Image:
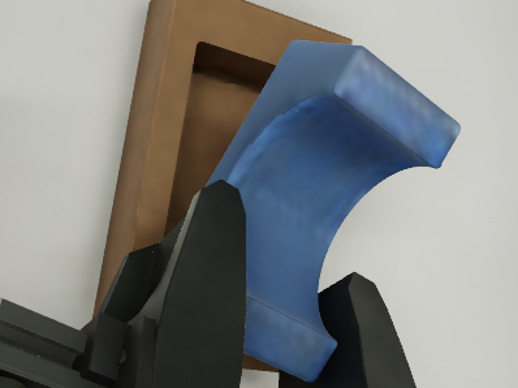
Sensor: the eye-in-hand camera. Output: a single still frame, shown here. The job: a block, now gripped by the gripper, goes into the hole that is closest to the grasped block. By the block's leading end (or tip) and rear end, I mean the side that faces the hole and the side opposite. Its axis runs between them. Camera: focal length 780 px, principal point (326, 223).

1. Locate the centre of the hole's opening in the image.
(236, 181)

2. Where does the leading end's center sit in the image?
(272, 192)

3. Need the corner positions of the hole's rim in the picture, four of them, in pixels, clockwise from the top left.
(197, 39), (310, 76), (274, 317), (152, 300)

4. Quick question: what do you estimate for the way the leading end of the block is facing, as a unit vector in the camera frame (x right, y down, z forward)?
[-0.47, -0.24, 0.85]

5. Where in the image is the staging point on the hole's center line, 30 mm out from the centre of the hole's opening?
(295, 169)

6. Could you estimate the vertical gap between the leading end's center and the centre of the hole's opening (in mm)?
17.9 mm

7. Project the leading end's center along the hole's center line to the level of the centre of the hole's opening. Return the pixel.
(238, 197)

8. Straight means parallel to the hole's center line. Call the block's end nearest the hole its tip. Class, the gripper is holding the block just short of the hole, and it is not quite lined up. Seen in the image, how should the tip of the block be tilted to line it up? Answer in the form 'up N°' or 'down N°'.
down 16°

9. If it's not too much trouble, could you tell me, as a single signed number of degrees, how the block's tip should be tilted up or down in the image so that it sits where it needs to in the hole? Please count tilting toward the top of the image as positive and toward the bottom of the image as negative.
-16°

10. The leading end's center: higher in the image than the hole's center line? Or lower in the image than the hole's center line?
lower

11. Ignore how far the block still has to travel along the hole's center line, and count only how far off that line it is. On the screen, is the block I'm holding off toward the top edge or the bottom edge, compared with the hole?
bottom

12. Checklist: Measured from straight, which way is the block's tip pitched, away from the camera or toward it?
The tip is pitched 5° away from the camera.

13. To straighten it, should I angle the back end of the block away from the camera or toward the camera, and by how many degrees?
Away from the camera, 5 degrees

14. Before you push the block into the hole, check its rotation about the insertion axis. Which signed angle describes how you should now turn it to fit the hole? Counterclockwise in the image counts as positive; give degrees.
+16°

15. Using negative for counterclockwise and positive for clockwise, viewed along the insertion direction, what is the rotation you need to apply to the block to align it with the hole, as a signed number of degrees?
-16°

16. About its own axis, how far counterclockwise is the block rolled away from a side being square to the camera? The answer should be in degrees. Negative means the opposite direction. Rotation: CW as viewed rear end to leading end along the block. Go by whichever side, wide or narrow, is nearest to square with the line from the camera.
-4
